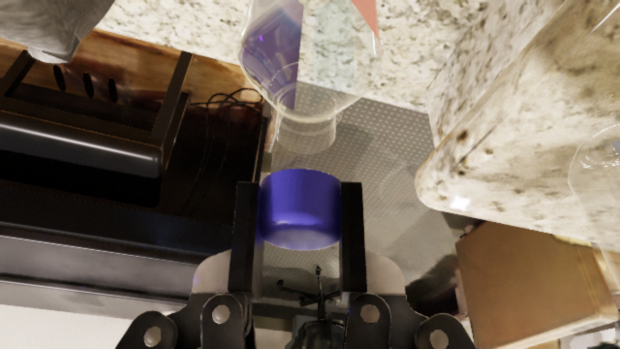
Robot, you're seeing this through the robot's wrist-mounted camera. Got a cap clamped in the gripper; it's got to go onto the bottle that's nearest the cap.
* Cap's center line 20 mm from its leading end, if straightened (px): (299,236)
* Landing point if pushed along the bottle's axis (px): (306,132)
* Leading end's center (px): (302,188)

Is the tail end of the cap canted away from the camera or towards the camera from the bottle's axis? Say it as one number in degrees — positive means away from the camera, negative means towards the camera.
+8

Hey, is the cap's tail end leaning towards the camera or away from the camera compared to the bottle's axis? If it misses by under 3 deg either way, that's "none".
Away
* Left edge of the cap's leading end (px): (260,186)

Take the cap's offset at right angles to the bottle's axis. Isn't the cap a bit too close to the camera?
Yes

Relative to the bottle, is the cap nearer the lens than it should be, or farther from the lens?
Nearer
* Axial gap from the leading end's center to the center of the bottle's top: 28.3 mm
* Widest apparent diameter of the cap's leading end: 84 px
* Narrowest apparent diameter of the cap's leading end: 38 px
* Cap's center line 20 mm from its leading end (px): (299,239)
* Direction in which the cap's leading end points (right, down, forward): [0.04, -0.88, 0.48]
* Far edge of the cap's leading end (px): (301,205)
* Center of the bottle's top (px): (305,135)
